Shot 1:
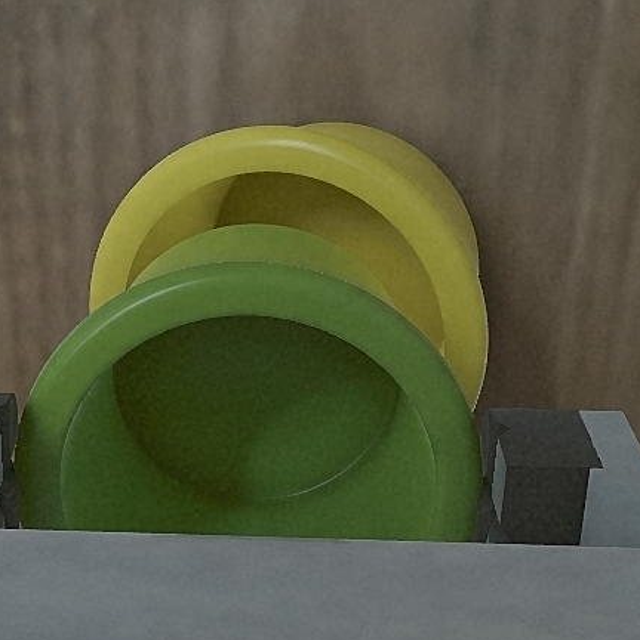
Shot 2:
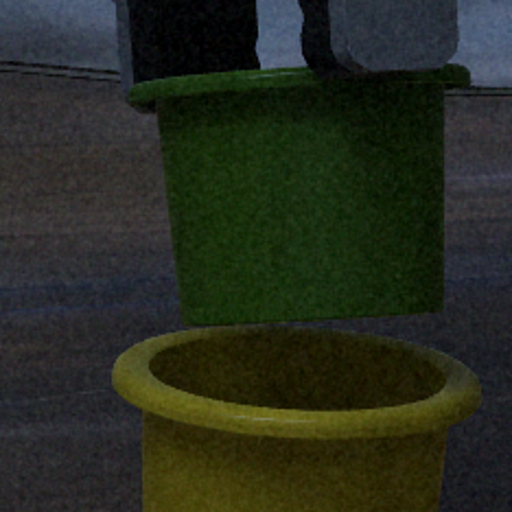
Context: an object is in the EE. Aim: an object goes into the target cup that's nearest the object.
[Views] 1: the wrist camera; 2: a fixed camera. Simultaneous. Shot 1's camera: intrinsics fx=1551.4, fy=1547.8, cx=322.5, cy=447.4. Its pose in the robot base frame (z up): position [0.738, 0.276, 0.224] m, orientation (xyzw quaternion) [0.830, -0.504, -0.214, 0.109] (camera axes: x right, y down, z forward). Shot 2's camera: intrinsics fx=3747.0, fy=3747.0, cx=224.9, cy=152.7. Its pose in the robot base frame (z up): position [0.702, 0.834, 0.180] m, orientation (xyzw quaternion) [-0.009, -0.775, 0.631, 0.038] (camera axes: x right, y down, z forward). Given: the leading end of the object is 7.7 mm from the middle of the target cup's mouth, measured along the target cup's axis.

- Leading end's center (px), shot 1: (257, 368)
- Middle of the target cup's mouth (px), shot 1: (279, 336)
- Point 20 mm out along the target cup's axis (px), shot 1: (234, 390)
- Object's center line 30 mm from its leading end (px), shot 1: (250, 469)
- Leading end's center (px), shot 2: (312, 319)
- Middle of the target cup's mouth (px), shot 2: (297, 368)
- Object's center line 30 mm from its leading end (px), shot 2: (301, 118)
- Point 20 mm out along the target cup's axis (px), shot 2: (304, 238)
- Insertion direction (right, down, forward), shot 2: [-0.05, 0.98, 0.20]
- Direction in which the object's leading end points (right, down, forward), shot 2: [0.06, 1.00, -0.03]
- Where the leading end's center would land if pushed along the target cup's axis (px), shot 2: (310, 369)
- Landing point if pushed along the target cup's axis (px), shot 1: (274, 348)

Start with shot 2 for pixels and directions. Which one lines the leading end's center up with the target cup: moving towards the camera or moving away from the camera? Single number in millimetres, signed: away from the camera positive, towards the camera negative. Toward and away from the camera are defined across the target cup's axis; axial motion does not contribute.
-0.2

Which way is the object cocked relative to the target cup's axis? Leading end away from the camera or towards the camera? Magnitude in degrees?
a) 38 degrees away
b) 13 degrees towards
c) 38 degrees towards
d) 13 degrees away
b

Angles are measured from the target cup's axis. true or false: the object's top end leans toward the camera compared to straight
false

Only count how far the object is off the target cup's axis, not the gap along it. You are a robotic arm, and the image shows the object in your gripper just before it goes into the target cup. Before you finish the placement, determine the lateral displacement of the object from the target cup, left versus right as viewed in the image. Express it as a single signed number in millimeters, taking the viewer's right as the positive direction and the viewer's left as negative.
+1.9 mm

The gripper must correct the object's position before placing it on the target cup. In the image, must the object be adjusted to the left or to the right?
To the left

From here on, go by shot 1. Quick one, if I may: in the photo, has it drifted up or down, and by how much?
Down, 1.8 mm

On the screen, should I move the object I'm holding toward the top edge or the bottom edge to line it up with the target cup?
top

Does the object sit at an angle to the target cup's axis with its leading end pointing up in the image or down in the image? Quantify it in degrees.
Up, 1 degree
